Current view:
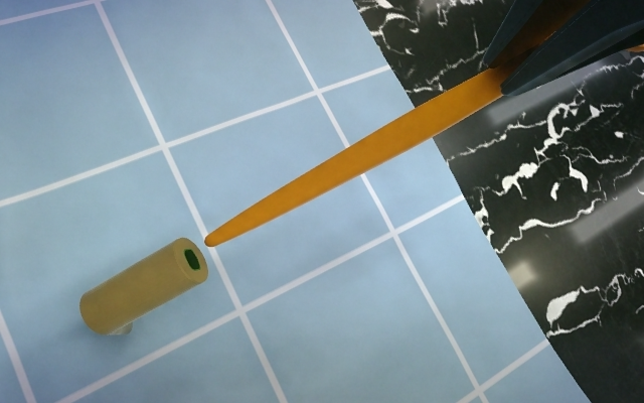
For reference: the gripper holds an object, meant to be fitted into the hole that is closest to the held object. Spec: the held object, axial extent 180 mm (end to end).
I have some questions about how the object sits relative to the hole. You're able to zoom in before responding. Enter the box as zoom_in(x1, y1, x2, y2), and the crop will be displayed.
zoom_in(150, 190, 280, 320)
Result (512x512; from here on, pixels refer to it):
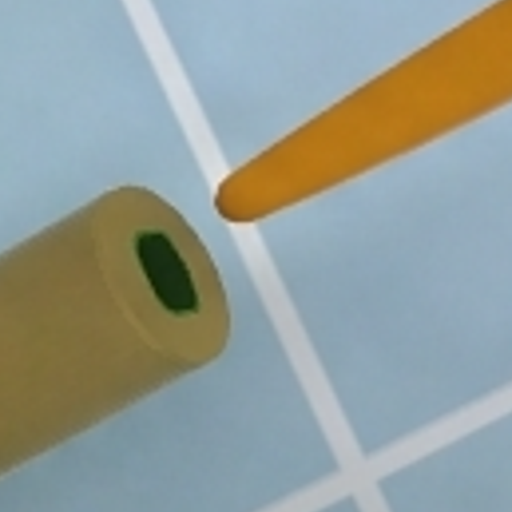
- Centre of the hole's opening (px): [167, 272]
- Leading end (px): [219, 210]
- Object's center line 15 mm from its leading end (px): [374, 124]
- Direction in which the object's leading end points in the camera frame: [-0.87, 0.47, 0.16]
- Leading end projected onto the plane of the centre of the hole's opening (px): [166, 240]

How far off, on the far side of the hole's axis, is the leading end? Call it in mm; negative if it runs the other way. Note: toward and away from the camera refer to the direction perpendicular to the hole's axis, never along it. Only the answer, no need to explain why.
2.6

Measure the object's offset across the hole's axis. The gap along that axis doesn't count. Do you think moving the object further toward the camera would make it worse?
No

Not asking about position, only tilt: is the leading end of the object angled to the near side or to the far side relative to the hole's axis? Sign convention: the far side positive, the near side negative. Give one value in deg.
-1
